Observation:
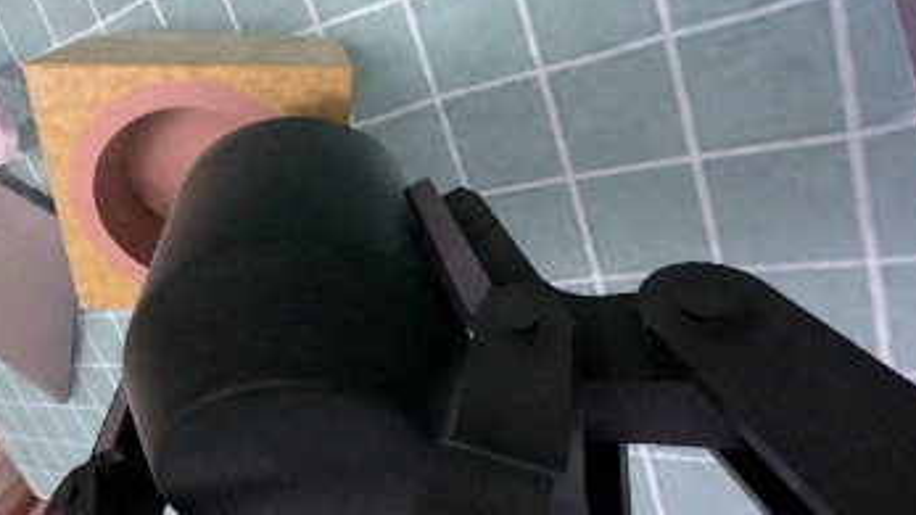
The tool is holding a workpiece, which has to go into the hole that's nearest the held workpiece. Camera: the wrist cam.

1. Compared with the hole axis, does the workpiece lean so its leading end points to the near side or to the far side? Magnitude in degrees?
0°
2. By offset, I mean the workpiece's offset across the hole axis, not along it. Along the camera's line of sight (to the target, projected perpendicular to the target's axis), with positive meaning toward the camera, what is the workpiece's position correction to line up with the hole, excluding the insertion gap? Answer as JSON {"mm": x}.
{"mm": -15.5}
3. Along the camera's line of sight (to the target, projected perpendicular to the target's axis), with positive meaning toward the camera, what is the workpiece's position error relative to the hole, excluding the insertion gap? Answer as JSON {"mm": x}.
{"mm": 15.5}
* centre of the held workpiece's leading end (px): (296, 232)
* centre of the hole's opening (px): (196, 203)
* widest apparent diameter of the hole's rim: 208 px
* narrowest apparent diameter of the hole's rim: 173 px
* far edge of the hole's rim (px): (185, 281)
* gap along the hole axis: 28.5 mm
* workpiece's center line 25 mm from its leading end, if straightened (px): (297, 293)
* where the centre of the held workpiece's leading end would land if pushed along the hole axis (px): (295, 185)
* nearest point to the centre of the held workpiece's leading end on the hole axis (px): (177, 252)
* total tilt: 1°
